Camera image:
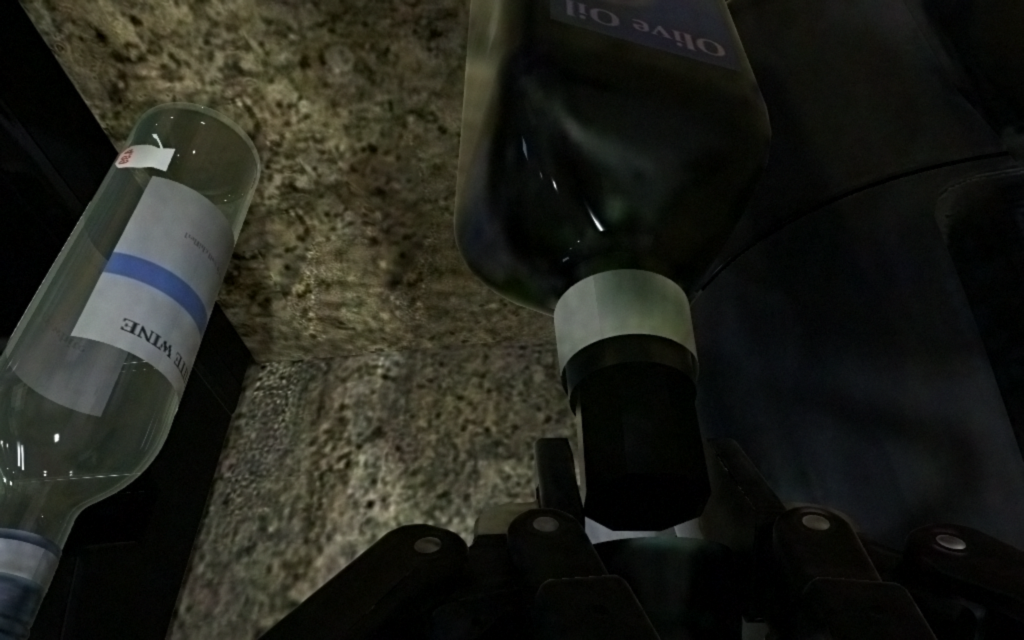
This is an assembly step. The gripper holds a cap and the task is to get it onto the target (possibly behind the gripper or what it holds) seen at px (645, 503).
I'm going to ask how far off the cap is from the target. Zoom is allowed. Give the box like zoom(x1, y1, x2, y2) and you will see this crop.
zoom(550, 390, 800, 640)
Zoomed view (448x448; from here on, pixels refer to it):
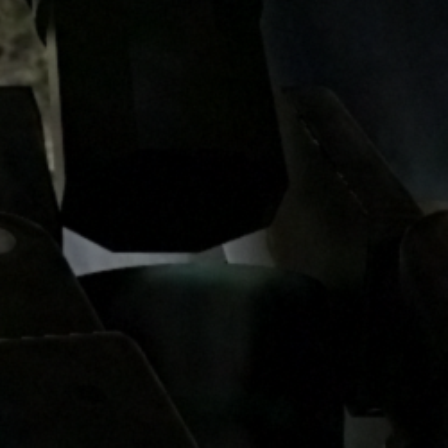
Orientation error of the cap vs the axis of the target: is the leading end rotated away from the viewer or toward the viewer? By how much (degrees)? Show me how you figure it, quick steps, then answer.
If it were straight, the cap would be seen about 67° from end-on
It's seen about 78° from end-on
Its back end leans 78 - 67 = 11° away from the viewer, so its leading end points toward the viewer
Final answer: 11° toward
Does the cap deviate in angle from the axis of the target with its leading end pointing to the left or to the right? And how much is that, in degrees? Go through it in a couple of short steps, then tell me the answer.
Leading end at (179, 297)
10 mm back along its center line: (187, 395)
If it were straight, that would be at (190, 390)
The difference has a component of 3.2 px to the left
At about 9.74 px/mm, that's 3.2 / 9.74 = 0.3 mm
Its back end leans asin(0.3 / 10) = 2° that way, so its leading end points to the right
Final answer: 2° right
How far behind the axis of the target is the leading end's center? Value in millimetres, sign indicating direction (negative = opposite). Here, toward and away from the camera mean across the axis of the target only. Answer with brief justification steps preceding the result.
Leading end at (179, 297), target at (171, 204)
Gap along the axis ≈ 8.7 mm
Pushed straight on, it lands at (170, 223)
Its miss has a component of 19.3 px away from the viewer
Scale that way ≈ 4.17 px/mm
Offset = 19.3 / 4.17 = 4.6 mm
Final answer: 4.6
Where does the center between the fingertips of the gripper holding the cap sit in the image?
(148, 154)
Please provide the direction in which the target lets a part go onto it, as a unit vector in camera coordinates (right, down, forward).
[0.00, -0.75, 0.66]
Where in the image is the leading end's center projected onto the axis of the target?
(180, 279)
